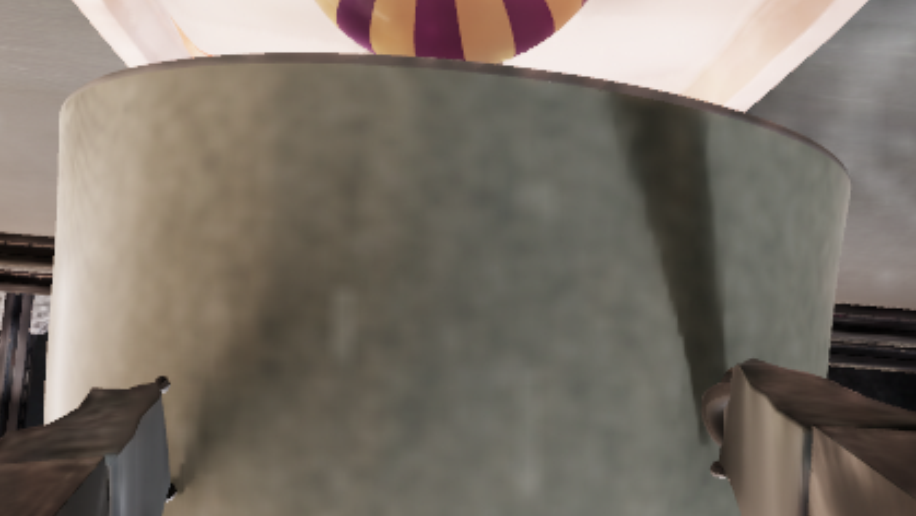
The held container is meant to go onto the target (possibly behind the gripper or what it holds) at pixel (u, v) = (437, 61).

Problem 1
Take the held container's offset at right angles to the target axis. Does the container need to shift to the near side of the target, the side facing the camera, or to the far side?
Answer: far

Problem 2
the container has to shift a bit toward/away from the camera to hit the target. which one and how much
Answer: away, 3.6 mm

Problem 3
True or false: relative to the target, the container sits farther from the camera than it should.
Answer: False

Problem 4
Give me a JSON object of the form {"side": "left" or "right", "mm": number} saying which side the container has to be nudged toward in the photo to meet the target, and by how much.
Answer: {"side": "left", "mm": 3.5}
